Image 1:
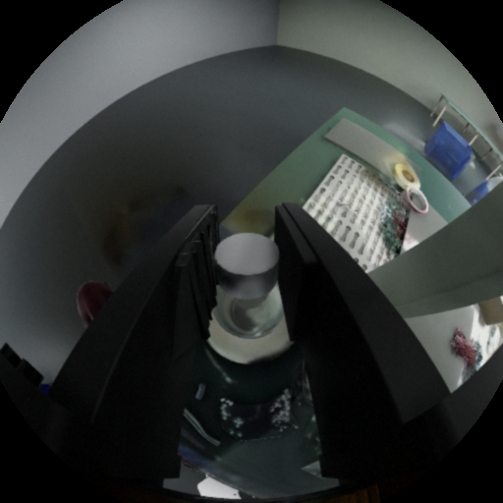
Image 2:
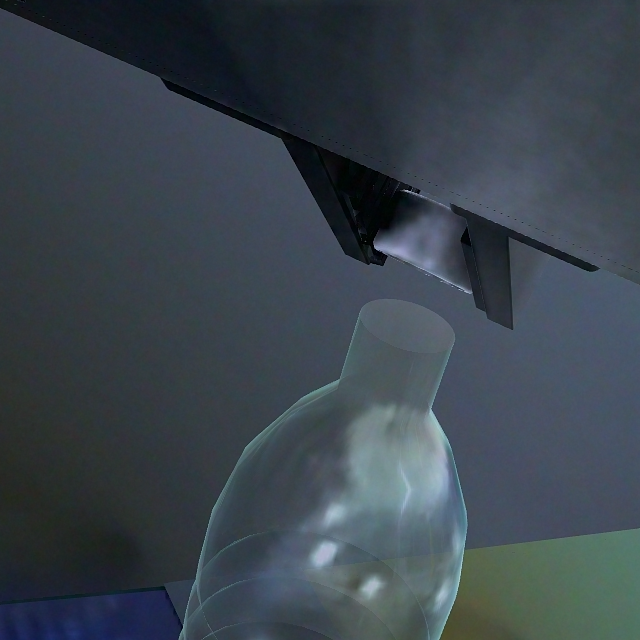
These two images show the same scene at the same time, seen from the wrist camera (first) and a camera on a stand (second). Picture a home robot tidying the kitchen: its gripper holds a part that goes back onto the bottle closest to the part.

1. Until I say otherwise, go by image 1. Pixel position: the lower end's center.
[247, 276]
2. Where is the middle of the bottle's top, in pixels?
[249, 283]
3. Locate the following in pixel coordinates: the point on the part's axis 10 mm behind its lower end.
[247, 258]
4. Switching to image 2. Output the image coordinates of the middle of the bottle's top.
[407, 325]
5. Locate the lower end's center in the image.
[422, 271]
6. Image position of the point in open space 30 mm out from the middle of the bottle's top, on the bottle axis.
[446, 206]
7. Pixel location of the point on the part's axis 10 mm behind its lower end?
[442, 229]
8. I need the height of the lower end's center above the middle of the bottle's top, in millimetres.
13.7
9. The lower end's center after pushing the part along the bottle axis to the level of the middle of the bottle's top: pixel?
[405, 323]
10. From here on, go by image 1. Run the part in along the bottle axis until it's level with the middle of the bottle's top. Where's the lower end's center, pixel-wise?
[247, 283]
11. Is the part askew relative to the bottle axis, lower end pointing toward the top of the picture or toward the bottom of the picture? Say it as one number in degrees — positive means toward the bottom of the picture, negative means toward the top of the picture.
29
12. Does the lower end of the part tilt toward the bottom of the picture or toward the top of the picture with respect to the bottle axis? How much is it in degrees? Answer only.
29° down
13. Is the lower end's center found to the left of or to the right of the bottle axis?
Left
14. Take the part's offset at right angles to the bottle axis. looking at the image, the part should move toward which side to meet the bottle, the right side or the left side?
the right side
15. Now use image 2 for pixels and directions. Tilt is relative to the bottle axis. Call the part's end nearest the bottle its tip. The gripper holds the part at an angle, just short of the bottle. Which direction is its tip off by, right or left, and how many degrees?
Left, 8 degrees
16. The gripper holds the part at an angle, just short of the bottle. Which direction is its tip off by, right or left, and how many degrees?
Left, 8 degrees
